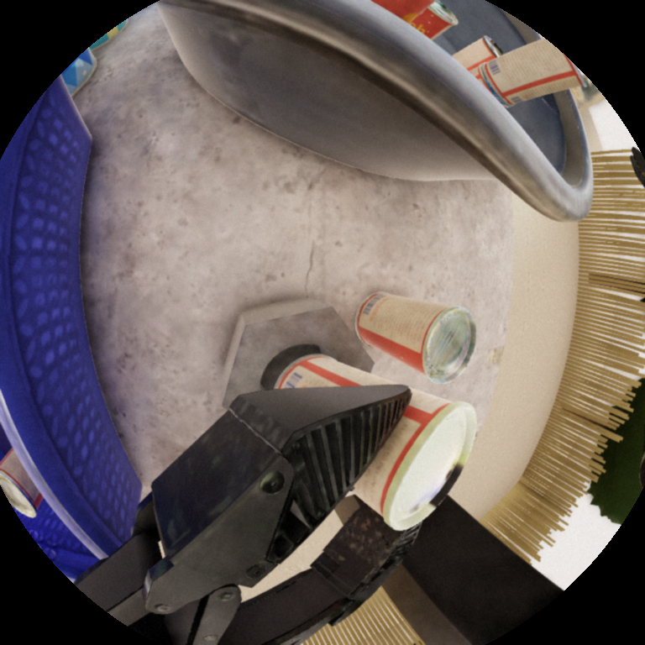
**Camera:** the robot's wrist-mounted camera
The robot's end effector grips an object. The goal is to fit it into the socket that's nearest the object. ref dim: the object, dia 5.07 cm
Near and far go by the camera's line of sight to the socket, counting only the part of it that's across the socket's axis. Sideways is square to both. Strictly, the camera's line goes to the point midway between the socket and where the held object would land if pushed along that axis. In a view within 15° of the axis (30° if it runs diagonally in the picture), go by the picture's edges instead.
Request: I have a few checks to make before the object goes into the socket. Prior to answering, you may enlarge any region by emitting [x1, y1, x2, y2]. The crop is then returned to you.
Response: [170, 190, 520, 540]
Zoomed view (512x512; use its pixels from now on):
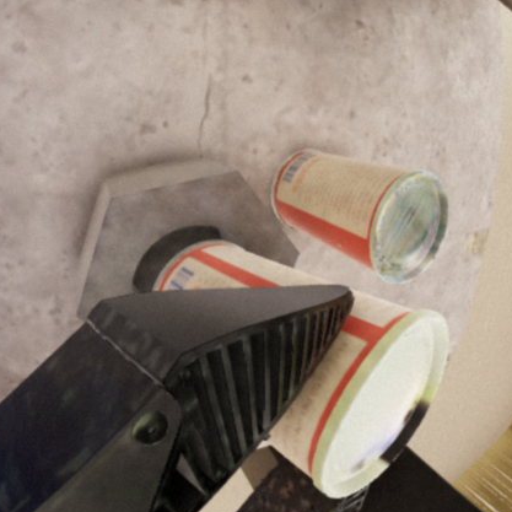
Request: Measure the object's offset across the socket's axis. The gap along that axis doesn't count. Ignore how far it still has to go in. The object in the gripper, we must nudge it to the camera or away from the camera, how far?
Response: To the camera, 4.5 mm.
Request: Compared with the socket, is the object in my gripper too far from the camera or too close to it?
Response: It's too far from the camera.
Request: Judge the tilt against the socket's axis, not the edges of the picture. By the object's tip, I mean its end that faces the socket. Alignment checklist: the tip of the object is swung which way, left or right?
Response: left
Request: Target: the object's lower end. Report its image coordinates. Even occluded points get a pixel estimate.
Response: [208, 301]
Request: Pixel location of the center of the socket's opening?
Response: [195, 286]
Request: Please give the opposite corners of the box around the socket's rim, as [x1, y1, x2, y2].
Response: [132, 225, 253, 339]
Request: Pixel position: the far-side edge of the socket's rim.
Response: [223, 327]
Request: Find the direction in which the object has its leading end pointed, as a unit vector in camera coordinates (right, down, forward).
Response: [-0.53, -0.09, 0.84]
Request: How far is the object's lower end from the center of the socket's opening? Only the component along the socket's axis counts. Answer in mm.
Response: 7.8 mm
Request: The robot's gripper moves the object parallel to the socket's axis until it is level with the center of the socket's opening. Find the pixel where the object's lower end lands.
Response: [202, 292]
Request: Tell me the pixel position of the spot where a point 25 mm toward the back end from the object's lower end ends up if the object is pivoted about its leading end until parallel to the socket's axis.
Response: [231, 333]
